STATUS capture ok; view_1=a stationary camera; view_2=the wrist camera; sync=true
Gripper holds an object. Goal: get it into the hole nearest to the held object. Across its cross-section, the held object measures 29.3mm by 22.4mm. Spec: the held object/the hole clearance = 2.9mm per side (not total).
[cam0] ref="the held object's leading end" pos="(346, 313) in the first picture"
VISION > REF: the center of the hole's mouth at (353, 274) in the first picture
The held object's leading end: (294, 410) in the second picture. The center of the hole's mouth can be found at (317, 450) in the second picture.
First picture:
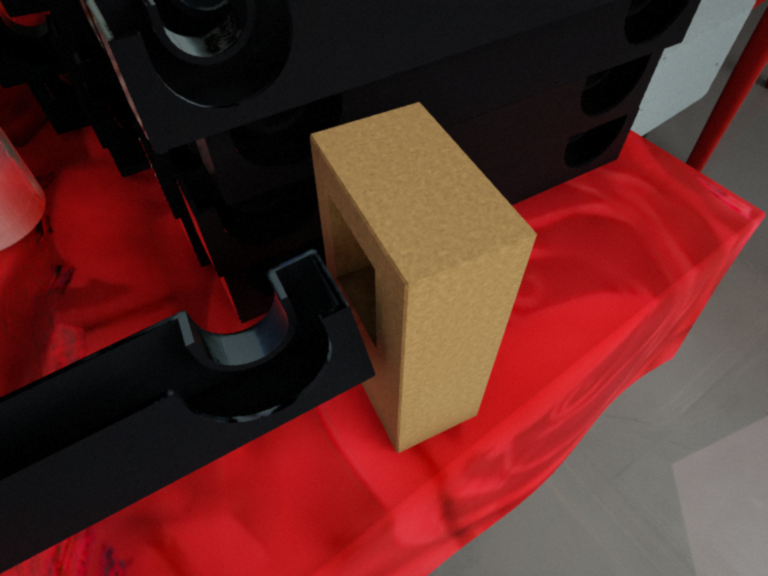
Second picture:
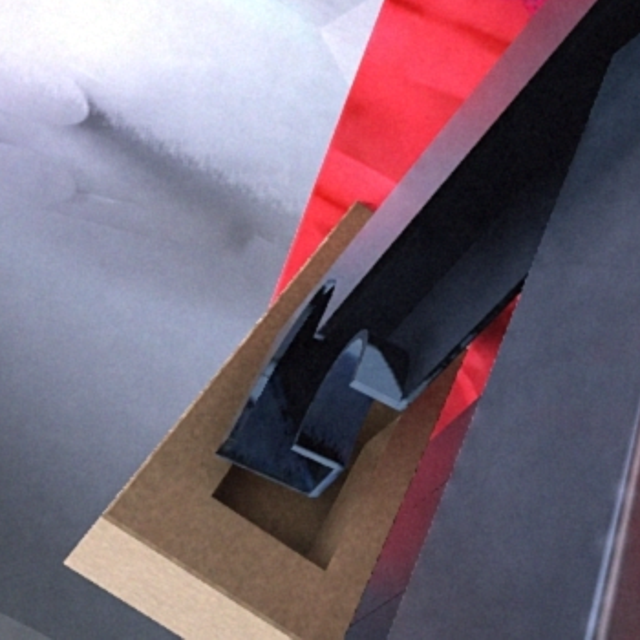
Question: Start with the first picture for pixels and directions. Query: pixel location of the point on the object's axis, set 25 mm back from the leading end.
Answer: (255, 358)
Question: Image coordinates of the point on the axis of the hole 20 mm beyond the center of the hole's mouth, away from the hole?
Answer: (282, 300)
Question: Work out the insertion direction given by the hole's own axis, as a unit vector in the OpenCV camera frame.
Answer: [0.90, -0.35, 0.26]
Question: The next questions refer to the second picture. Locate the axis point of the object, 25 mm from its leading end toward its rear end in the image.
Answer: (350, 347)
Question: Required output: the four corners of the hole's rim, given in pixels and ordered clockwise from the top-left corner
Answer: (310, 350), (401, 414), (325, 571), (210, 496)
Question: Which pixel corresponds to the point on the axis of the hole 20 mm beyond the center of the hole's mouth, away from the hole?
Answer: (356, 416)
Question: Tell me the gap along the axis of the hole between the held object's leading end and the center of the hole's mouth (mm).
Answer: 7
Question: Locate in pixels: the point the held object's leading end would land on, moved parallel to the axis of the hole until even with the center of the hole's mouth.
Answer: (283, 421)
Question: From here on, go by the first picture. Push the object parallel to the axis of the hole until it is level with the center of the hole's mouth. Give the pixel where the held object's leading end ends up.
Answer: (369, 303)
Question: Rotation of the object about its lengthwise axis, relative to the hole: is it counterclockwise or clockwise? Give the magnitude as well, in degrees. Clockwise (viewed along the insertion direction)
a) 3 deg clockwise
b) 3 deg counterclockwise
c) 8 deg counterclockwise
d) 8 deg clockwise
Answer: c
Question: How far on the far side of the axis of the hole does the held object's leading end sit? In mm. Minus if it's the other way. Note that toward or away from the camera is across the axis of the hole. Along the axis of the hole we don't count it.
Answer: -5
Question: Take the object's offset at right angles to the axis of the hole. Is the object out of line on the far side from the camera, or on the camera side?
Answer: On the camera side, 5 mm.
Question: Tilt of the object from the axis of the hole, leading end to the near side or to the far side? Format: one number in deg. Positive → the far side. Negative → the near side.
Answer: -6
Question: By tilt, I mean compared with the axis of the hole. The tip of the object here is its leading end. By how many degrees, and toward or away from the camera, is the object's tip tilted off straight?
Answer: 6 degrees, toward the camera.
